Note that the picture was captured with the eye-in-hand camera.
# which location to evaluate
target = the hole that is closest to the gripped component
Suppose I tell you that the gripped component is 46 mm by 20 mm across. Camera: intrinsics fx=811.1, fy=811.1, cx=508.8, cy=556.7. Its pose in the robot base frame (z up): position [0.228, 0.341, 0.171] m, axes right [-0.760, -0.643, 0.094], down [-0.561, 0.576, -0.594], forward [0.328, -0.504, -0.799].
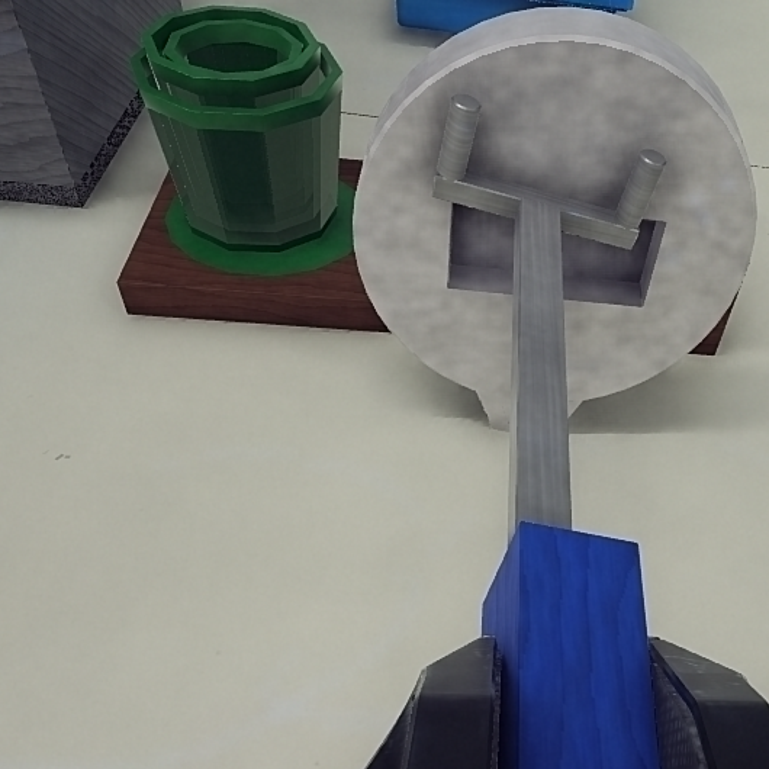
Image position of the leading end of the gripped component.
x=547, y=168

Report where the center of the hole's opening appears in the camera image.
x=552, y=256

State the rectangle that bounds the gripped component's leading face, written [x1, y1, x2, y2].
[433, 89, 665, 236]

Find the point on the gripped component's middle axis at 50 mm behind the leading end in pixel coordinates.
x=550, y=313

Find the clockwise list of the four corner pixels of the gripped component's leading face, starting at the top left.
x=452, y=89, x=665, y=152, x=629, y=236, x=433, y=182

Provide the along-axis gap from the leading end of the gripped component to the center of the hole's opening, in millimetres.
2 mm

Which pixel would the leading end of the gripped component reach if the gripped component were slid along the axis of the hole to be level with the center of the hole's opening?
x=547, y=163

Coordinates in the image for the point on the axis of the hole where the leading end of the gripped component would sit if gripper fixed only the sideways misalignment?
x=552, y=260

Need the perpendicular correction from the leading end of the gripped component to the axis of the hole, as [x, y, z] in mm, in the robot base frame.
[-3.3, -2.7, -22.0]

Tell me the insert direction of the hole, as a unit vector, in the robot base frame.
[0.64, -0.77, 0.00]

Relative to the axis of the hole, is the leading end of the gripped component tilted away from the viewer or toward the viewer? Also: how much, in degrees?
toward, 0.1 degrees

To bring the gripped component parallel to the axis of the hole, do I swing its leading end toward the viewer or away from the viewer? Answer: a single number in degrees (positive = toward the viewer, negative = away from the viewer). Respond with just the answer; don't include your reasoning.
-0.1

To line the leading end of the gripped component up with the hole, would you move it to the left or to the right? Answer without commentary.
right

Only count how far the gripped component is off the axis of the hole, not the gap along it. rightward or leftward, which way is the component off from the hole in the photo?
leftward

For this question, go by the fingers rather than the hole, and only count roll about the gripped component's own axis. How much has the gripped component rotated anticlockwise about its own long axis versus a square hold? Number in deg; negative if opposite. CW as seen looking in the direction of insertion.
-14.6

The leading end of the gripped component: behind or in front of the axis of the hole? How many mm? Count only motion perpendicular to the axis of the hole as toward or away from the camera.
in front, 22 mm

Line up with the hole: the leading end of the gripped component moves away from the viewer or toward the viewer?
away

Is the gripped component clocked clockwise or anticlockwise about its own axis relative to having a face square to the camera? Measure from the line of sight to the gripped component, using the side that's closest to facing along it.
clockwise

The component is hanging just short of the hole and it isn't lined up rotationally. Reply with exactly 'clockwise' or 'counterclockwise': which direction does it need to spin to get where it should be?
counterclockwise

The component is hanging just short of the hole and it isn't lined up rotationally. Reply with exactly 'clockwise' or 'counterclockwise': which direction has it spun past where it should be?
clockwise
